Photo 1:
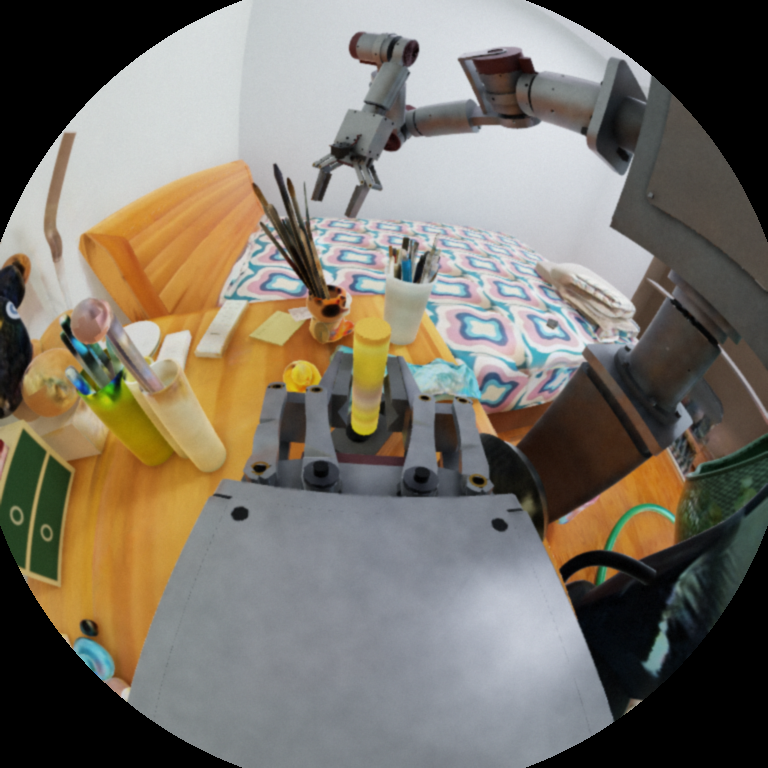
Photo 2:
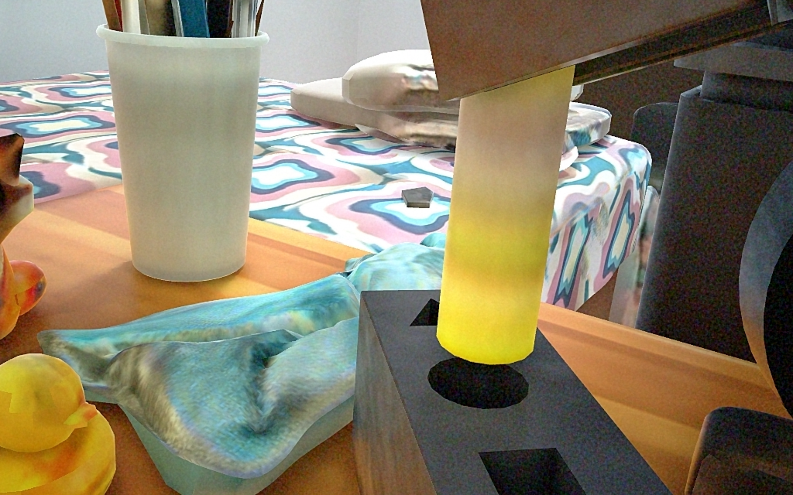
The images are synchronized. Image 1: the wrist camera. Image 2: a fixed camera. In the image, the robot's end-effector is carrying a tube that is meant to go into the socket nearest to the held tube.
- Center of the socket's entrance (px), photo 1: [358, 431]
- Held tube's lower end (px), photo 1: [364, 424]
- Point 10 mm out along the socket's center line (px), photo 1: [359, 425]
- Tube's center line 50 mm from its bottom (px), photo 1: [367, 386]
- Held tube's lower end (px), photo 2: [484, 340]
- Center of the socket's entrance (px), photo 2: [478, 381]
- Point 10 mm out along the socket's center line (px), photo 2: [483, 341]
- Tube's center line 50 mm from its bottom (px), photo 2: [511, 124]
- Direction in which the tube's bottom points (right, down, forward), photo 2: [-0.07, 0.93, 0.37]
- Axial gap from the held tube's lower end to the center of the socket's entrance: 7.9 mm
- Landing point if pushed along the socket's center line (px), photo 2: [481, 370]
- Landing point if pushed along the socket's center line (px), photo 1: [363, 429]
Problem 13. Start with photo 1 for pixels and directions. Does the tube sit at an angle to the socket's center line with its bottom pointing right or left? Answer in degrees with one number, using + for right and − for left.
1
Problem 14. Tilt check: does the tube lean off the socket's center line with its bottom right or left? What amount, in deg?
Right, 1°
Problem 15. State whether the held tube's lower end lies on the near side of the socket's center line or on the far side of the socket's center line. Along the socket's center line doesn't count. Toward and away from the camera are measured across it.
Far side
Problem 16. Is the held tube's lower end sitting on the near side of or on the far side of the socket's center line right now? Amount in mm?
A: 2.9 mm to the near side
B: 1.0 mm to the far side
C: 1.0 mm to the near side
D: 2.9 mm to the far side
D
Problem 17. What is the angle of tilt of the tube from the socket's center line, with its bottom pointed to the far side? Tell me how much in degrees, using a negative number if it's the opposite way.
1
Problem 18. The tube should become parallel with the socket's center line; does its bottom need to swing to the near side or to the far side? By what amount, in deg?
Near side, 1°
